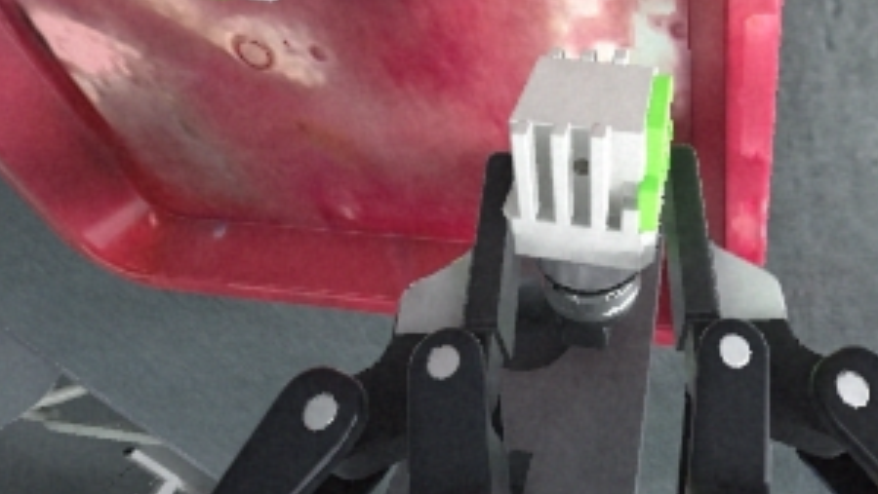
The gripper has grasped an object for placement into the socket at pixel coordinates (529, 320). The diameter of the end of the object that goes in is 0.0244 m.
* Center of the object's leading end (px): x=591, y=311
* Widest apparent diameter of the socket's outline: 104 px
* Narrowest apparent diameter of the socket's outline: 91 px
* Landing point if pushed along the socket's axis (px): x=592, y=344
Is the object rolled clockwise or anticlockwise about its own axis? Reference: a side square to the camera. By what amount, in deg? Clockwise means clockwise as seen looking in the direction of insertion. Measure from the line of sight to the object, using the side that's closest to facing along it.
11 degrees clockwise
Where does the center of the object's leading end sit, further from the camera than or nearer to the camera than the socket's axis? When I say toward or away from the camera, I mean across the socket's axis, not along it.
Nearer
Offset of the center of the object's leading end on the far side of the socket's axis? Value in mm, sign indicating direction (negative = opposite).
-9
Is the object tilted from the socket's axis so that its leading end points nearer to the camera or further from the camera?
Nearer
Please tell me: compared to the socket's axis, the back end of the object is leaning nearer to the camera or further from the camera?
Further
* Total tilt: 2 degrees
